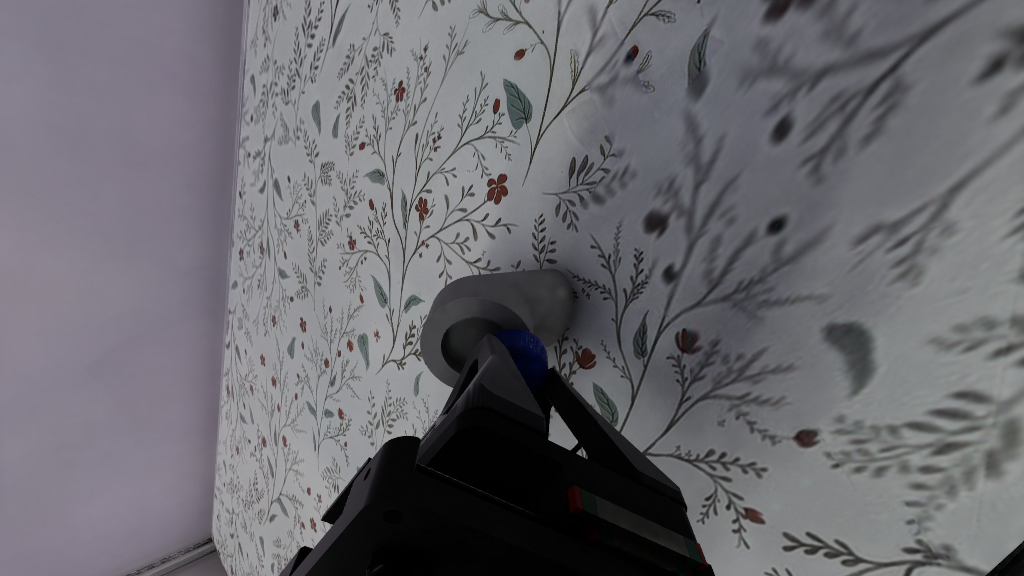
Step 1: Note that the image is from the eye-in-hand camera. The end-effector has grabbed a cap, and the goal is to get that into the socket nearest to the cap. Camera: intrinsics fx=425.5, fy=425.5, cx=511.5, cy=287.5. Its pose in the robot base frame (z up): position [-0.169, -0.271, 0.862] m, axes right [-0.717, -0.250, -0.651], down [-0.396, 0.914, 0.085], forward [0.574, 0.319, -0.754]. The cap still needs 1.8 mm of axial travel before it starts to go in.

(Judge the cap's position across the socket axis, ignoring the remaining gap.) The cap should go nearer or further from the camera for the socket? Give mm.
Nearer, 1 mm.
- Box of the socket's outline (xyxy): [441, 317, 512, 377]
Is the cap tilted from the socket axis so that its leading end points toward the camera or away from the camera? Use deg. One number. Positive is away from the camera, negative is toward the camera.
-4
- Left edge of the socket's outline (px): (440, 345)
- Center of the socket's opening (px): (477, 348)
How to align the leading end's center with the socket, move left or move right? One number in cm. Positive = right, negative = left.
-1.6
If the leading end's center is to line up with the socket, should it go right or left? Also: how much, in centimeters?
Left, 1.6 cm
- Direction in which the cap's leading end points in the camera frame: [0.00, -0.48, 0.87]
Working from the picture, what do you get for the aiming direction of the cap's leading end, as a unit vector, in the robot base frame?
[0.69, -0.16, -0.70]
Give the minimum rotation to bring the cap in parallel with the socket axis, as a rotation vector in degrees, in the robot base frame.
[3, 2, 2]
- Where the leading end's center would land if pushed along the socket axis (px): (513, 354)
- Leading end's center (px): (513, 356)
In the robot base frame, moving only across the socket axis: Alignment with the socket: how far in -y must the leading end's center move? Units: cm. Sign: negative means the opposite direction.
-0.1
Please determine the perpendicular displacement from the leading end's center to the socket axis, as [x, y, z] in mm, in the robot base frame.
[12.0, 1.2, 11.1]
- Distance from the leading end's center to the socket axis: 1.6 cm
